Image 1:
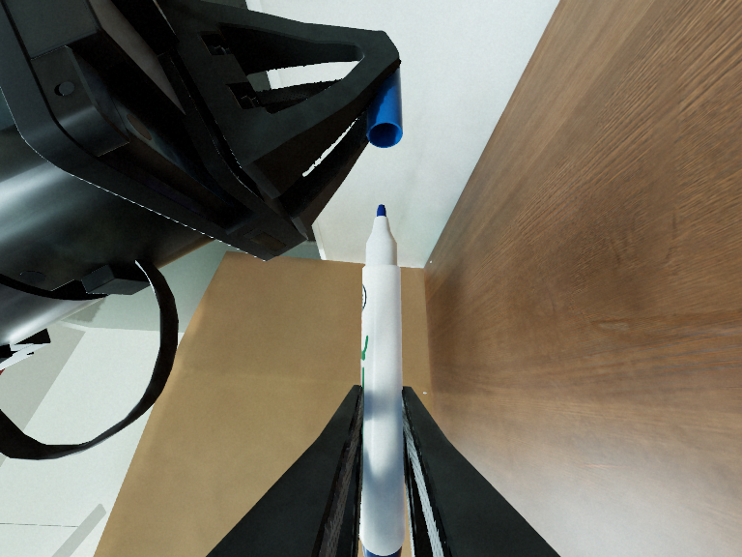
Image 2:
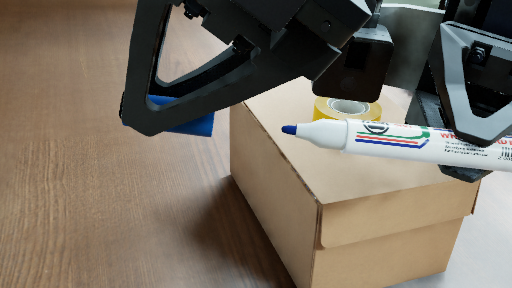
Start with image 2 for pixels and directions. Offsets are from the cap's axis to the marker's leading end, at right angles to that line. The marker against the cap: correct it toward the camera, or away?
away
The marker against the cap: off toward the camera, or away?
toward the camera
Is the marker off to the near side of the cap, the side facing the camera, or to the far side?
near
